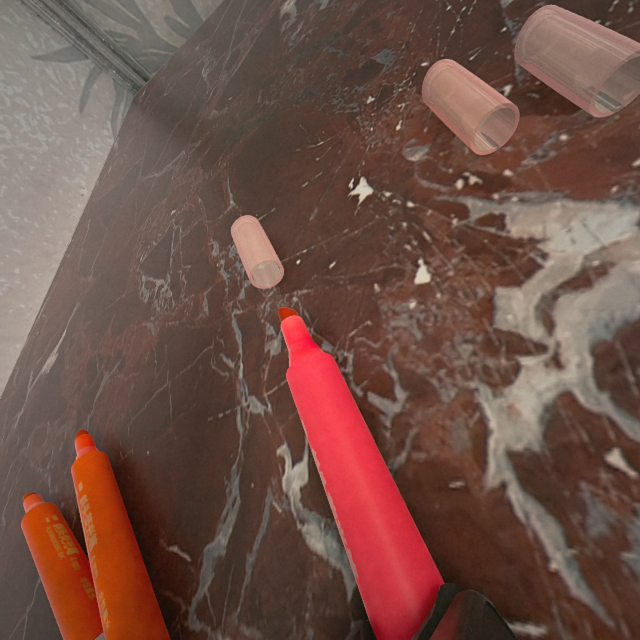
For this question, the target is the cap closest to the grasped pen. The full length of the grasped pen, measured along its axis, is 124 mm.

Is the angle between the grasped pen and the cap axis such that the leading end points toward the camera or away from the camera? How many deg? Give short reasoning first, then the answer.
If it were straight, the grasped pen would be seen about 47° from end-on
It's seen about 45° from end-on
Its rear end leans 47 - 45 = 2° toward the camera, so its leading end points away from the camera
Answer: 2° away
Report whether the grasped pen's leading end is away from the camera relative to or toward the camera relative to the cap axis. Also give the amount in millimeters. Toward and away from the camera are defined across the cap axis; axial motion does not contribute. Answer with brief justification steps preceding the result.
Leading end at x=285, y=309, cap at x=266, y=274
Gap along the axis ≈ 26.2 mm
Pushed straight in, it lands at x=265, y=265
Its miss has a component of 9.4 px toward the camera
Scale that way ≈ 2.0 px/mm
Offset = 9.4 / 2.0 = 4.7 mm
Answer: 4.7 mm toward
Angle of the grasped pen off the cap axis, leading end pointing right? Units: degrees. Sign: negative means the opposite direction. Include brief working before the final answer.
Leading end at x=285, y=309
50 mm back along its center line: x=342, y=444
If it were straight, that would be at x=348, y=444
The difference has a component of 5.7 px left
At about 4.13 px/mm, that's 5.7 / 4.13 = 1.4 mm
Its rear end leans asin(1.4 / 50) = 2° that way, so its leading end points right
Answer: 2
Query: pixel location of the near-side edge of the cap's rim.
x=262, y=264
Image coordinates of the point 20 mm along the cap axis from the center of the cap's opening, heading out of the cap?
x=281, y=307
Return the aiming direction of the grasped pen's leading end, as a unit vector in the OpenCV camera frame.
[-0.34, -0.67, 0.66]
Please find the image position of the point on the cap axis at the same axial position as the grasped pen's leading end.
x=287, y=319
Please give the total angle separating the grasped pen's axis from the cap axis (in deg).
3
